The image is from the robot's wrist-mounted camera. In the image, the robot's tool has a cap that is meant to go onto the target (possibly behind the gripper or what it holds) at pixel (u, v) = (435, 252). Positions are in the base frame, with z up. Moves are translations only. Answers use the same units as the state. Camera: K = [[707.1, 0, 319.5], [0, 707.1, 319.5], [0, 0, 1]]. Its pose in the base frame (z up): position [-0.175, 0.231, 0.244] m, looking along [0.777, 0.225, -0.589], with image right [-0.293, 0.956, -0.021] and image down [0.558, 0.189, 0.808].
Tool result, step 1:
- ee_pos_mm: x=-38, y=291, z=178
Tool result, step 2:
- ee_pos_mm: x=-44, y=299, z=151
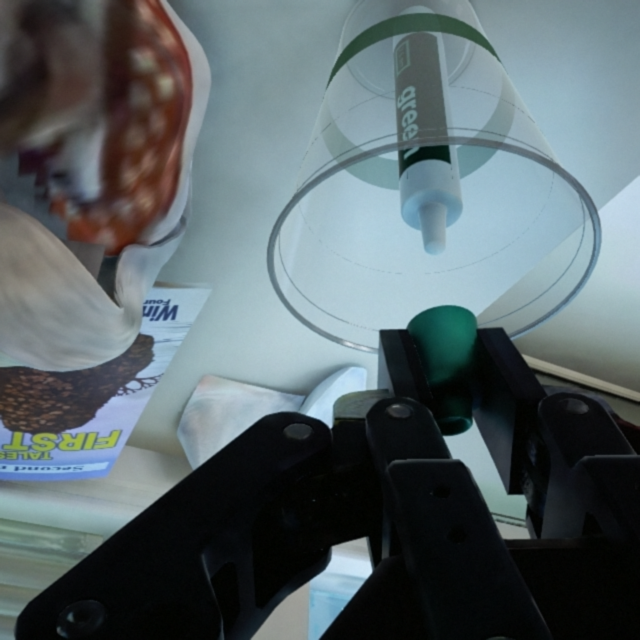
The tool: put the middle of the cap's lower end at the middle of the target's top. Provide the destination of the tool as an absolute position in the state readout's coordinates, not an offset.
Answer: x=-38, y=303, z=121

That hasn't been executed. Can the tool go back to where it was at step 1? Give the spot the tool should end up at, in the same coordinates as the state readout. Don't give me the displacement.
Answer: x=-38, y=291, z=178
